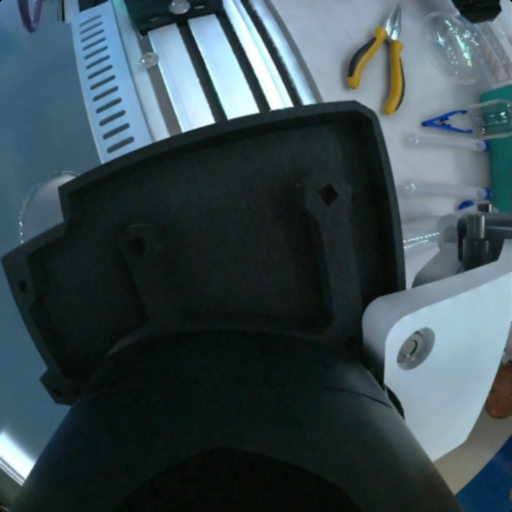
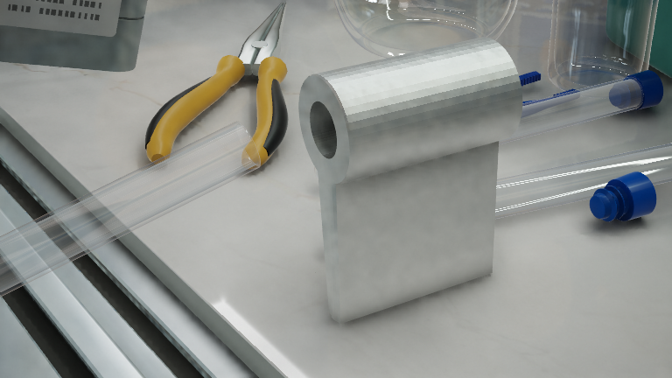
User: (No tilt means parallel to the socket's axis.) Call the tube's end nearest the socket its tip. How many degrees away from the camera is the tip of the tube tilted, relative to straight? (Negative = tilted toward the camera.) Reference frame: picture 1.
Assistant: -13°
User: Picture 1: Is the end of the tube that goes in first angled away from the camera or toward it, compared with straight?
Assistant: toward
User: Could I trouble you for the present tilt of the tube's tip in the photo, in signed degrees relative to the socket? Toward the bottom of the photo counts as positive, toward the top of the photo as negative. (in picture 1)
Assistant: +4°
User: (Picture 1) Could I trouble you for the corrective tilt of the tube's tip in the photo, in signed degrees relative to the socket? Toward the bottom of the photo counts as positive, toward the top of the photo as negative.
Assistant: -4°
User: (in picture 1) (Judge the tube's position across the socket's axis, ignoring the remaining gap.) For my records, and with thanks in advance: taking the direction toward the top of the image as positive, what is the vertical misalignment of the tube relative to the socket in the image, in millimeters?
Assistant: +5 mm
